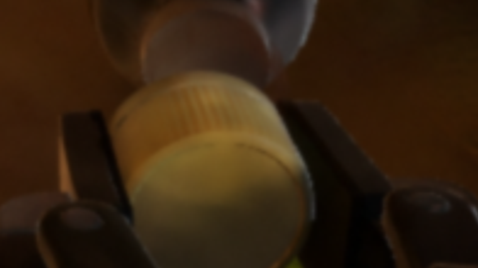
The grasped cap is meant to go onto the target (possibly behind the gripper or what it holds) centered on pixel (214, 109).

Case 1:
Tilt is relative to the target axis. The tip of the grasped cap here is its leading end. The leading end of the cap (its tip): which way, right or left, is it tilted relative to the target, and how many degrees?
Left, 9°
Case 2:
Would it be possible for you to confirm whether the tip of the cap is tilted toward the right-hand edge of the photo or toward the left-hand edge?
It is tilted toward the left-hand edge.
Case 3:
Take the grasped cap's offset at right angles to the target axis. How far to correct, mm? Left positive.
-4.8 mm
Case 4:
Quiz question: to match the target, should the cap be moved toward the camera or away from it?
Toward it
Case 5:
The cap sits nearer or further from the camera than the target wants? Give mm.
Further, 1.5 mm.
